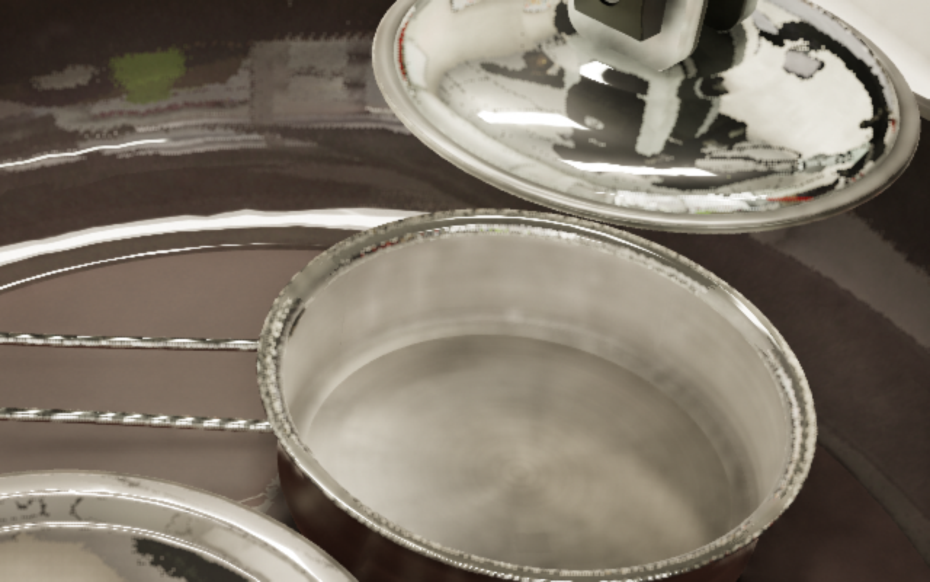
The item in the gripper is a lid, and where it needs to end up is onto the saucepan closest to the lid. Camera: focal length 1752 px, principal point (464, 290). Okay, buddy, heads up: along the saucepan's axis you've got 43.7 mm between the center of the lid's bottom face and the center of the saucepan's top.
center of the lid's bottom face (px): (644, 83)
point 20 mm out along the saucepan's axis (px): (557, 283)
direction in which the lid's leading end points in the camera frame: [-0.10, 0.80, 0.59]
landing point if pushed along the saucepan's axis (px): (601, 281)
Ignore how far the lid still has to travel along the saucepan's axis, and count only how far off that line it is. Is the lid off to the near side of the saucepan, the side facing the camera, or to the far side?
far
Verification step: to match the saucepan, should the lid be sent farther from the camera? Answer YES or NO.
NO
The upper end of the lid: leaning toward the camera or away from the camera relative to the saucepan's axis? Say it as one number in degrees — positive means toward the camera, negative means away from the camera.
-1
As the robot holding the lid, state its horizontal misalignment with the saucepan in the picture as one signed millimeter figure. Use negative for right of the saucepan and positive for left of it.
-8 mm
